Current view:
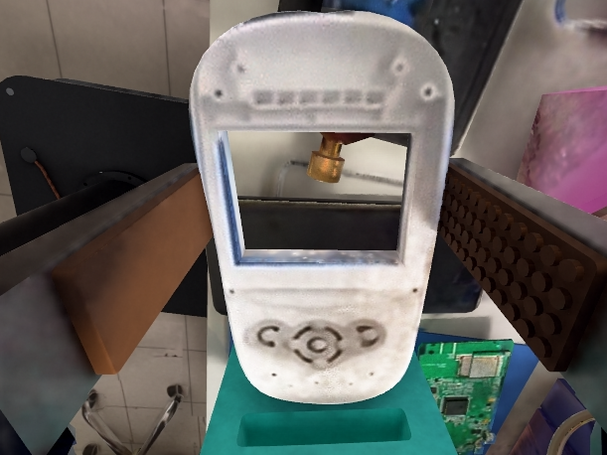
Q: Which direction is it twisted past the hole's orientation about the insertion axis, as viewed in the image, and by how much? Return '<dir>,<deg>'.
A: clockwise,2
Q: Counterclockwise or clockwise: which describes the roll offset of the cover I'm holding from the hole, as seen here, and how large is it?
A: Clockwise, 2°.
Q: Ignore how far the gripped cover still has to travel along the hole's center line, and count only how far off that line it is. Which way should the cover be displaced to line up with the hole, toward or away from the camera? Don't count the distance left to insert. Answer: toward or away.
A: toward
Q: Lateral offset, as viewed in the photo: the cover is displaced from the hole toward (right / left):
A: Right
